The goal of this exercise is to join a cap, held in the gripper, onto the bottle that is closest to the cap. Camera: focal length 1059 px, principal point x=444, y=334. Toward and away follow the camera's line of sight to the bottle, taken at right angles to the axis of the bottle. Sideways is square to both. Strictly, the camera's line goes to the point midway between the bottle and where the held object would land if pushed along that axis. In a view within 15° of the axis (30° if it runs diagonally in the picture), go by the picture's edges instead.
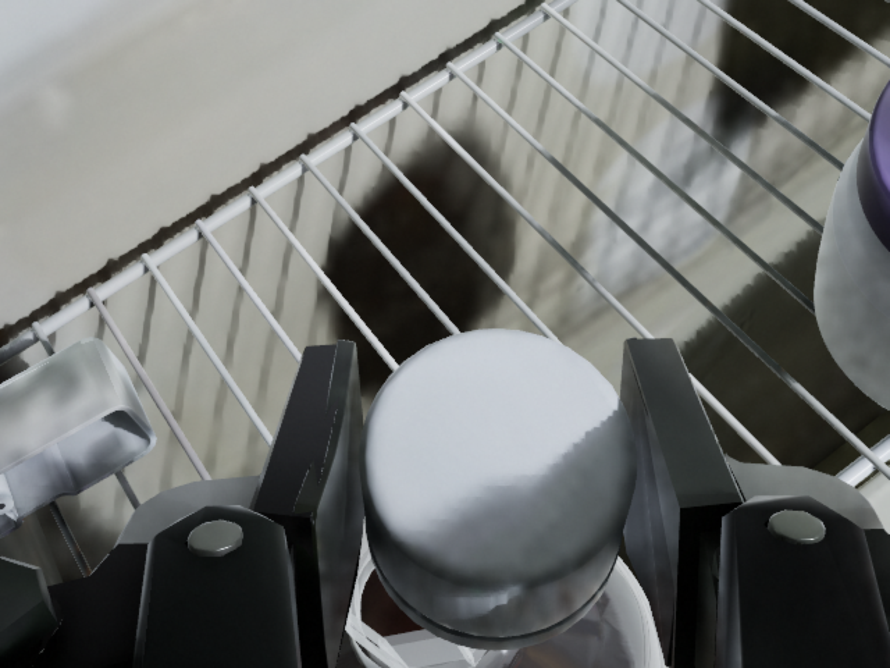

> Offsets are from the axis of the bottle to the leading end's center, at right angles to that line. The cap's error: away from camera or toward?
Toward the camera.
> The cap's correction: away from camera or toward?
Away from the camera.
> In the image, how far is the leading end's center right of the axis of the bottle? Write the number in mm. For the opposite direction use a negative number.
+12
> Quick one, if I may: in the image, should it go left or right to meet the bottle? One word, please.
left
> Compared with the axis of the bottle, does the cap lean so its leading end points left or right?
Left
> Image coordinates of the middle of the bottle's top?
x=406, y=552
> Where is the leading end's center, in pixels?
x=493, y=520
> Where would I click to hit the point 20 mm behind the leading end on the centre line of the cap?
x=491, y=449
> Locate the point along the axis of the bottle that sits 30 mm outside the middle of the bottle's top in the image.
x=355, y=463
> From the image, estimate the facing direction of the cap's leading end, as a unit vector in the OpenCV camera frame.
[0.05, 0.53, 0.85]
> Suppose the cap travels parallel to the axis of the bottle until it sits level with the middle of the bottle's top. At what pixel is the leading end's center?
x=507, y=561
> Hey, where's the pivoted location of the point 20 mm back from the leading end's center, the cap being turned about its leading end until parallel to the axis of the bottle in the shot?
x=469, y=452
